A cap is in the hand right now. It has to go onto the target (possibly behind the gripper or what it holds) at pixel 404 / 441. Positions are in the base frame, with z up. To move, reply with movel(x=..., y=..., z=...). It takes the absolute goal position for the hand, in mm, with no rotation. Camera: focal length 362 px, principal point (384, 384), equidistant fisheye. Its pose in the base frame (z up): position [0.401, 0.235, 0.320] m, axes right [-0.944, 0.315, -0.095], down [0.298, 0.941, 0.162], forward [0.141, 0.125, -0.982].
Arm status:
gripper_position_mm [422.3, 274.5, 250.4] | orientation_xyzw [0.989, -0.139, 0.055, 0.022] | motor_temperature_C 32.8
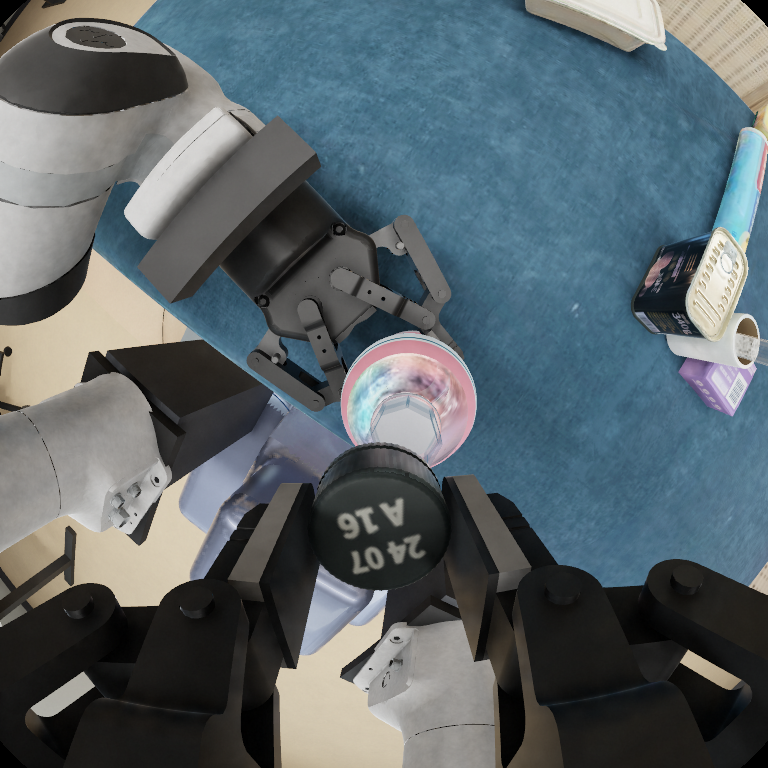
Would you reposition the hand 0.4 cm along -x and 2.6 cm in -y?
movel(x=418.3, y=248.5, z=250.4)
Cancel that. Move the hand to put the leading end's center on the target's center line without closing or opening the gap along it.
movel(x=416.3, y=271.6, z=250.4)
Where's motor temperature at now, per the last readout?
32.8 C
